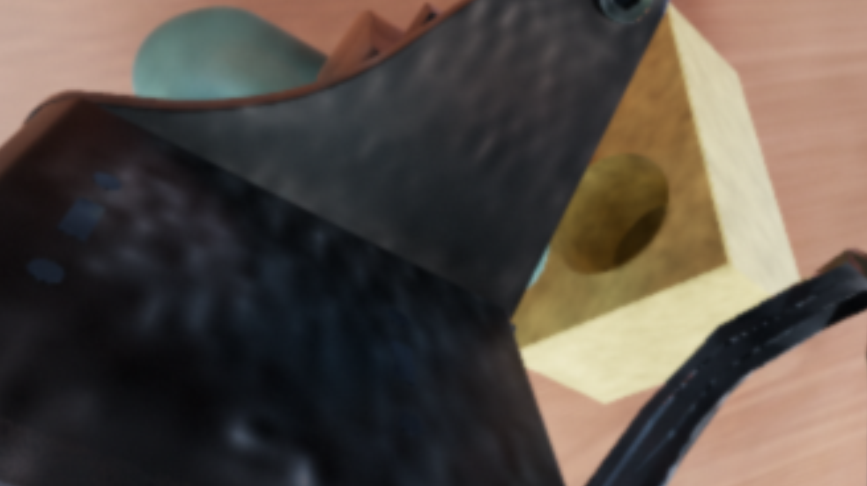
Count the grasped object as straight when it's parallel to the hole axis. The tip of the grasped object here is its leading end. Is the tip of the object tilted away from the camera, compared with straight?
No
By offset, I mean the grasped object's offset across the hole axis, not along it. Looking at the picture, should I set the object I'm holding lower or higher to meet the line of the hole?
higher
